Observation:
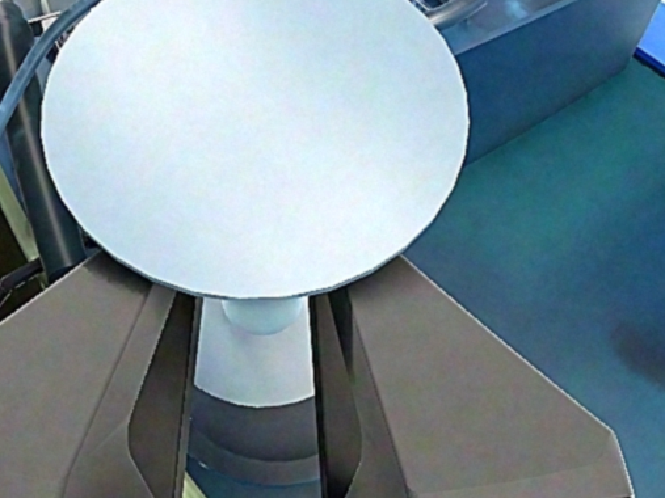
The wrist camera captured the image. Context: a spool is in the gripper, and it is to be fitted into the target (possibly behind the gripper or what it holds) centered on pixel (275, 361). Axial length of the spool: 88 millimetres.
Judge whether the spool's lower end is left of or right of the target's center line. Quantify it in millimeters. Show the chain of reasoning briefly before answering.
Leading end at (262, 299), target at (275, 361)
Gap along the axis ≈ 35.8 mm
Pushed straight in, it lands at (261, 342)
Its miss has a component of 14.9 px left
Scale that way ≈ 3.34 px/mm
Offset = 14.9 / 3.34 = 4.5 mm
Final answer: left, 4.5 mm

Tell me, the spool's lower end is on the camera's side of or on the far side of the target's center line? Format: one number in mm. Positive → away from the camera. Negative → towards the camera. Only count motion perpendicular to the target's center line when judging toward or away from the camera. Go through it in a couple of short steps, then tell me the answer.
Leading end at (262, 299), target at (275, 361)
Gap along the axis ≈ 35.8 mm
Pushed straight in, it lands at (261, 342)
Its miss has a component of 18.3 px away from the camera
Scale that way ≈ 3.05 px/mm
Offset = 18.3 / 3.05 = 6.0 mm
Final answer: +6.0

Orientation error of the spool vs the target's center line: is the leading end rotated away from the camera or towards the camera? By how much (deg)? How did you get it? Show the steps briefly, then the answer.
If it were straight, the spool would be seen about 22° from end-on
It's seen about 17° from end-on
Its upper end leans 22 - 17 = 5° towards the camera, so its leading end points away from the camera
Final answer: away, 5 degrees

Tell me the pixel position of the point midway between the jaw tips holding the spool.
(257, 181)

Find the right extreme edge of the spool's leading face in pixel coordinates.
(372, 302)

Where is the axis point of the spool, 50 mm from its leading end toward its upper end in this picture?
(260, 217)

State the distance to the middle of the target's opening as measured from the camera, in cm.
18.8 cm

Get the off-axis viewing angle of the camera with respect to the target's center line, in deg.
16 degrees
